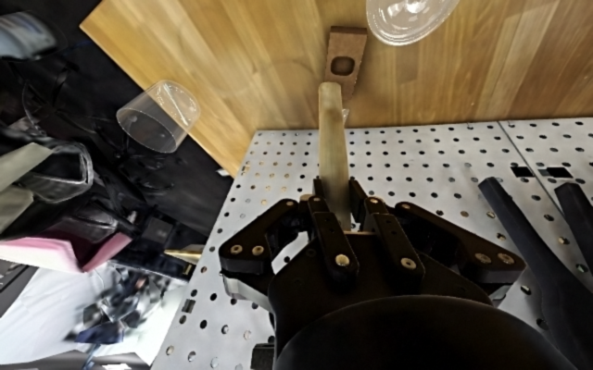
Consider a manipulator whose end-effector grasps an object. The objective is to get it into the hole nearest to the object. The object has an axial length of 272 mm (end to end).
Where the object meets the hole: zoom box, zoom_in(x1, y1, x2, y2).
zoom_in(260, 50, 410, 200)
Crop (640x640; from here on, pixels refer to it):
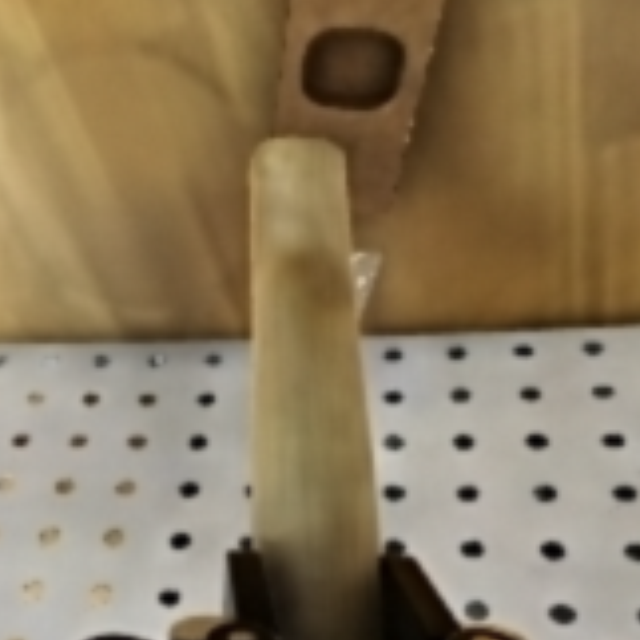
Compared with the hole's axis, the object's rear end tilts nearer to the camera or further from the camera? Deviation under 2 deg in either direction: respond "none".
Further
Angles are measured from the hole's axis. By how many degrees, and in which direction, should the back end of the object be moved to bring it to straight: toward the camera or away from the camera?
9°, toward the camera
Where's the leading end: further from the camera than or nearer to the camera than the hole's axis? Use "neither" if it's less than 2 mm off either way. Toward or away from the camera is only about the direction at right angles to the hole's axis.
Further
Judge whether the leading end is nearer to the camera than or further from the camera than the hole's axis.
Further
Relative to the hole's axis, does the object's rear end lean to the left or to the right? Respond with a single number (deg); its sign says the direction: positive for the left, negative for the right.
-6
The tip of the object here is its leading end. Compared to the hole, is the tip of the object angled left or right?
Left.
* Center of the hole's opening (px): [352, 70]
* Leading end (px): [296, 166]
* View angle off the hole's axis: 21 deg
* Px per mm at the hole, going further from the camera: 3.6
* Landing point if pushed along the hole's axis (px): [302, 115]
